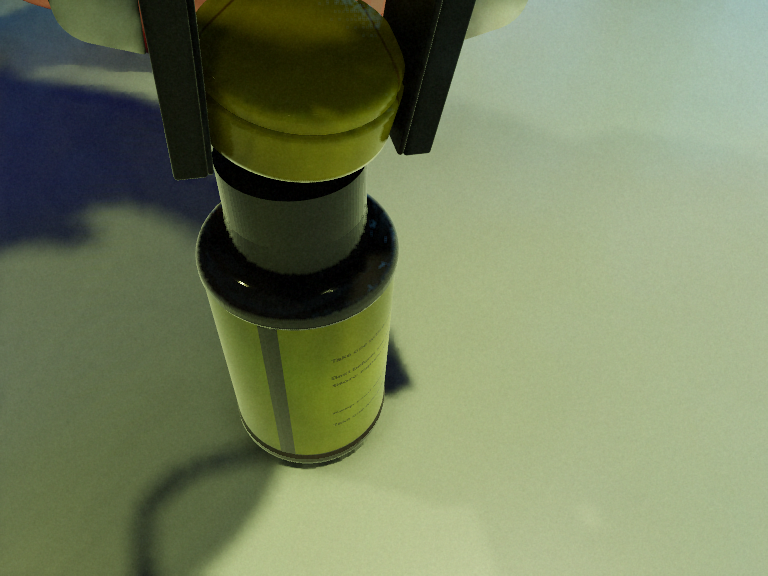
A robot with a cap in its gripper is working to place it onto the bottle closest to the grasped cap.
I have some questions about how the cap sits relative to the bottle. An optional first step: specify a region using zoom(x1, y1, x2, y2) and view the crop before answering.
zoom(160, 0, 430, 270)
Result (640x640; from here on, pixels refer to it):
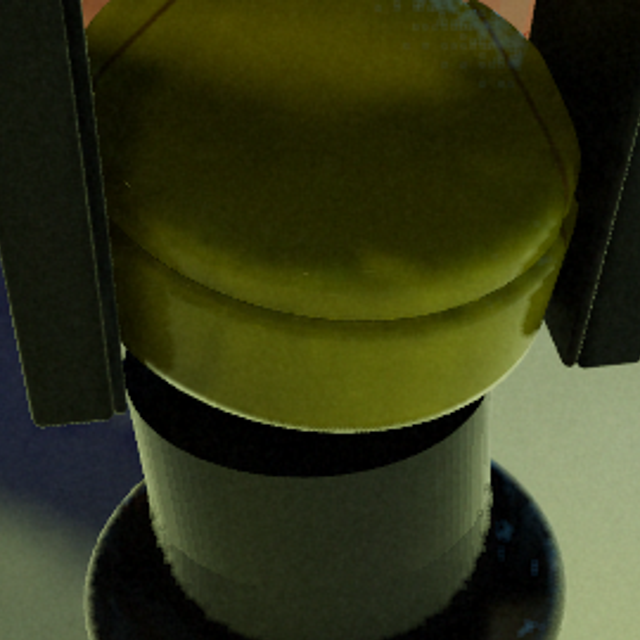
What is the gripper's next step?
Tilt the cap's top 7.1° left and 10.9° farther from the camera, pivoting on its leading end. Shift the cap 1.8 mm left and 3.1 mm closer to the camera. Then slide it straight on.
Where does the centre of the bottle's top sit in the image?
[310, 355]
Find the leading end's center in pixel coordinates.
[321, 253]
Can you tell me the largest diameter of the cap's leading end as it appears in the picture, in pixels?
471 px
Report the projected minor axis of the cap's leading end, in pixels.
327 px
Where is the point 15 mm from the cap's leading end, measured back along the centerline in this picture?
[333, 105]
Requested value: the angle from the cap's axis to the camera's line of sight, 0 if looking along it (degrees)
47.4°
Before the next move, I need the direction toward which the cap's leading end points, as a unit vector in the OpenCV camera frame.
[-0.19, 0.50, 0.85]
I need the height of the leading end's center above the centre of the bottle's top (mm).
8.3 mm
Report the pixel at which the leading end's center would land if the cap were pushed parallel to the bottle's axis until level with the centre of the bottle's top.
[328, 333]
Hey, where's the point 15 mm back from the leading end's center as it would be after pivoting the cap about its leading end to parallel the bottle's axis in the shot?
[306, 83]
